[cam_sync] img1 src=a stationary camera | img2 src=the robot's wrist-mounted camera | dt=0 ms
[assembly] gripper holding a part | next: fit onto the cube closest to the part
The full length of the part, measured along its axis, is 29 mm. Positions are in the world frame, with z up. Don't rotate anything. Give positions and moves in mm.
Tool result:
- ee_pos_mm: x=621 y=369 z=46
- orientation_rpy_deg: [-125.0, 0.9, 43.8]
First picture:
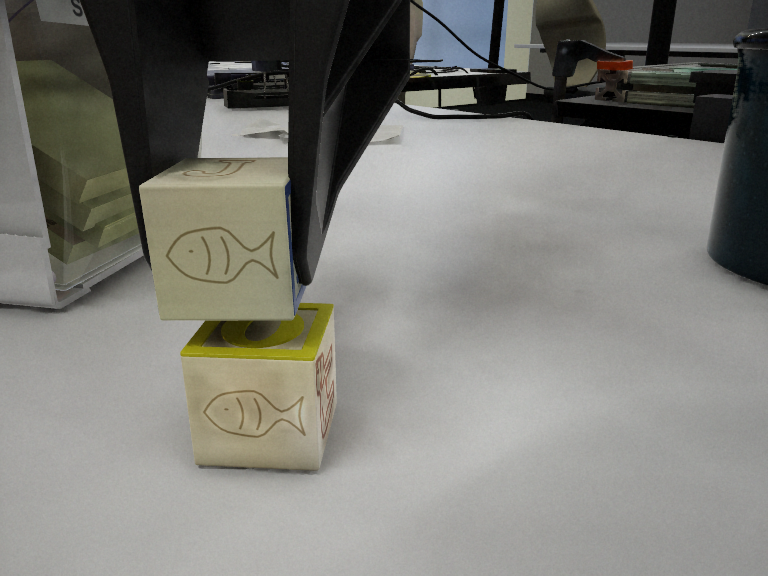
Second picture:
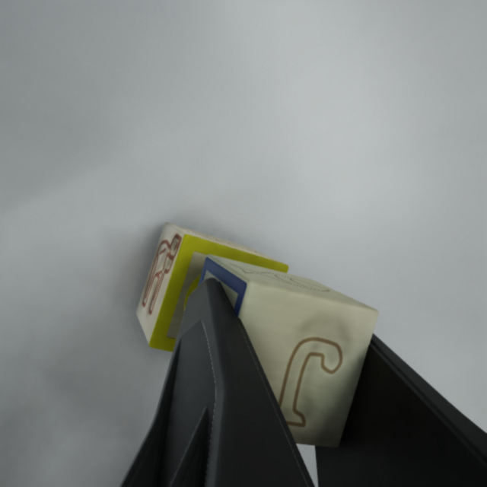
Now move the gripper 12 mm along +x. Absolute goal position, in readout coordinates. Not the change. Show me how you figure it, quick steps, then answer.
Now at x=621 y=369 z=46
Move by x=12 y=0 z=0
x: 621 + 12 = 633
y: 369 + 0 = 369
z: 46 + 0 = 46
So: x=633 y=369 z=46
